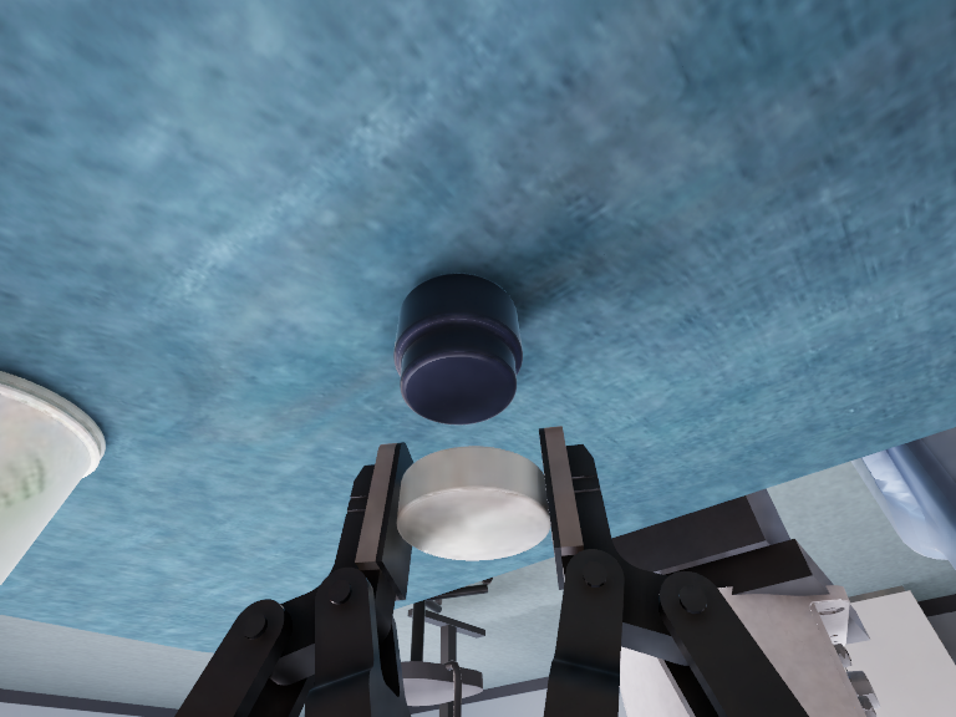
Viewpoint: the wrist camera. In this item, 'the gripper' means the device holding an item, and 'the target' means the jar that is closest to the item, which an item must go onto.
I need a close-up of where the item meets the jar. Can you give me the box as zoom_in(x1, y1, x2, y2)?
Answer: zoom_in(310, 300, 610, 600)
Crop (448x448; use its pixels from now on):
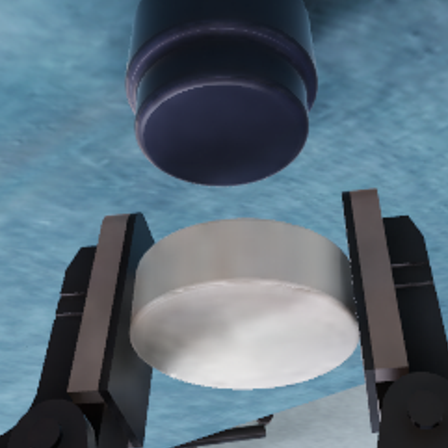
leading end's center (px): (244, 278)
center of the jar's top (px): (222, 138)
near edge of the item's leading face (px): (244, 215)
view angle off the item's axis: 59.6°
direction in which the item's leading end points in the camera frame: [-0.01, -0.71, 0.71]
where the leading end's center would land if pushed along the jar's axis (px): (241, 176)

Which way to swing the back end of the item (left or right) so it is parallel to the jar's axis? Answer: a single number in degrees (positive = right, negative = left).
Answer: 1.4

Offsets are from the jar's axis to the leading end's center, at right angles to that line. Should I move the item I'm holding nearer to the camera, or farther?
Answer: I should move it nearer.

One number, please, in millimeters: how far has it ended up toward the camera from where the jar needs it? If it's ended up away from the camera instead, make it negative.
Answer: -12.2 mm
